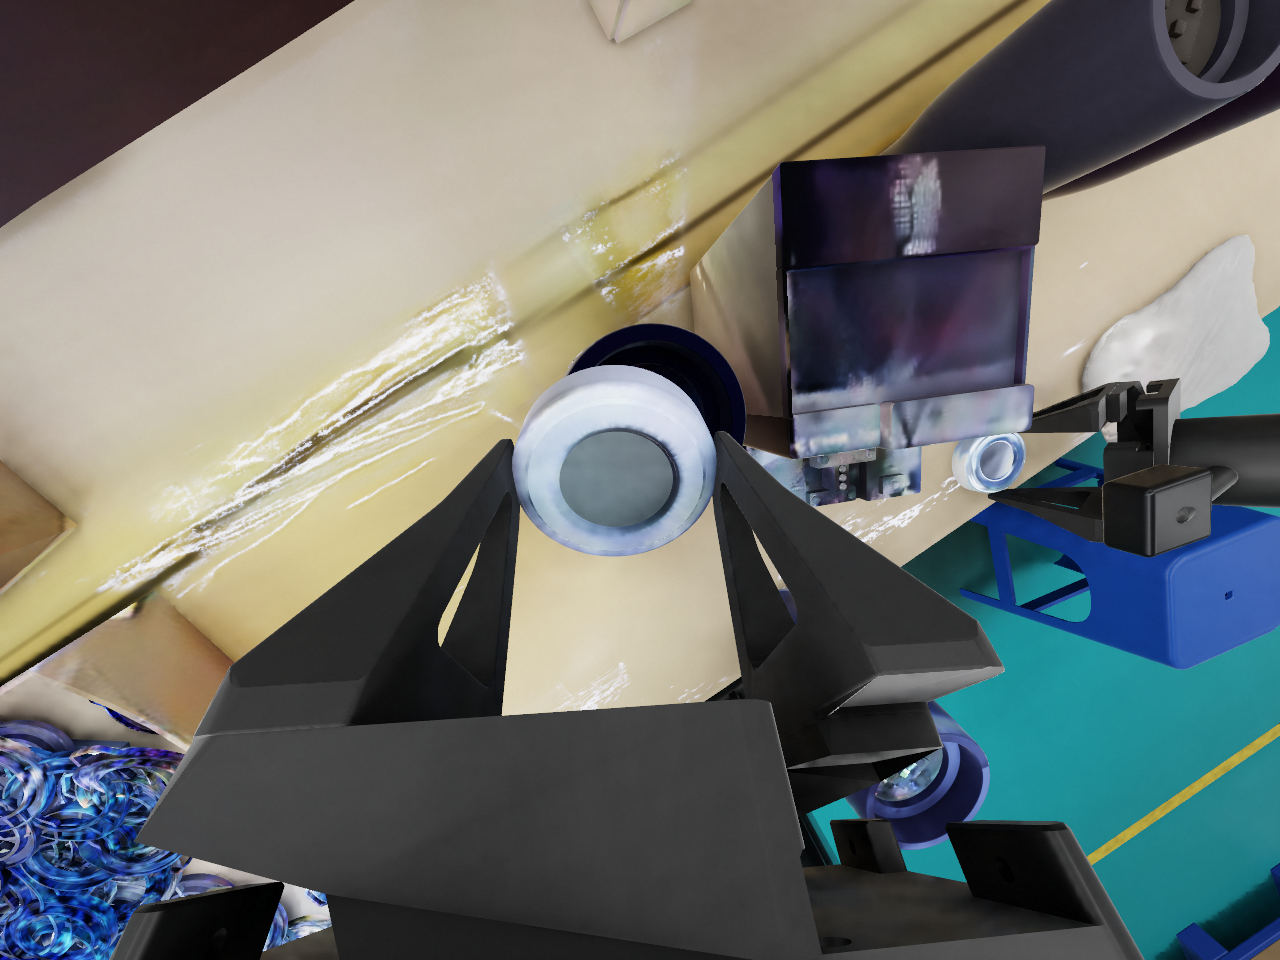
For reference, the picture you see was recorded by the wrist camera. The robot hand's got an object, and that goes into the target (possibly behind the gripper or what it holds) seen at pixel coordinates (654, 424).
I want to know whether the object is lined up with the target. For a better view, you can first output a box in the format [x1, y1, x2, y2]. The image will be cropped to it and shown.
[400, 240, 860, 700]
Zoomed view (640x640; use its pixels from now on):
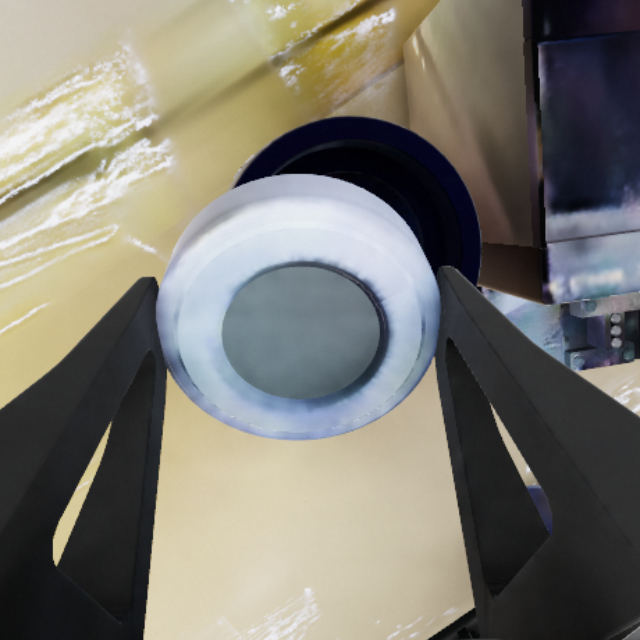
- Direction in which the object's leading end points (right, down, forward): [-0.07, -0.54, 0.84]
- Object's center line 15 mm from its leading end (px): (301, 339)
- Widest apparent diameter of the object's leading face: 264 px
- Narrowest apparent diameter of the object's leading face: 229 px
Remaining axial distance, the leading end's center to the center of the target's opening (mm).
Can't tell exactly from nearly end-on: probably 16 to 33 mm. A side view would help.
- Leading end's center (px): (299, 303)
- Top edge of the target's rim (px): (354, 139)
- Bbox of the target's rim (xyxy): [240, 140, 461, 365]
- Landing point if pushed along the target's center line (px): (292, 289)
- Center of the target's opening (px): (353, 257)
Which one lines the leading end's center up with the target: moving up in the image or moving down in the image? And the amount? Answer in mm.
Up, 9 mm
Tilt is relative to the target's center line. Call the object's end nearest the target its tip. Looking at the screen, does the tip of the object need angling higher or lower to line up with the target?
Lower
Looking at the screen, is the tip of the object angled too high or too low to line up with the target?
Too high
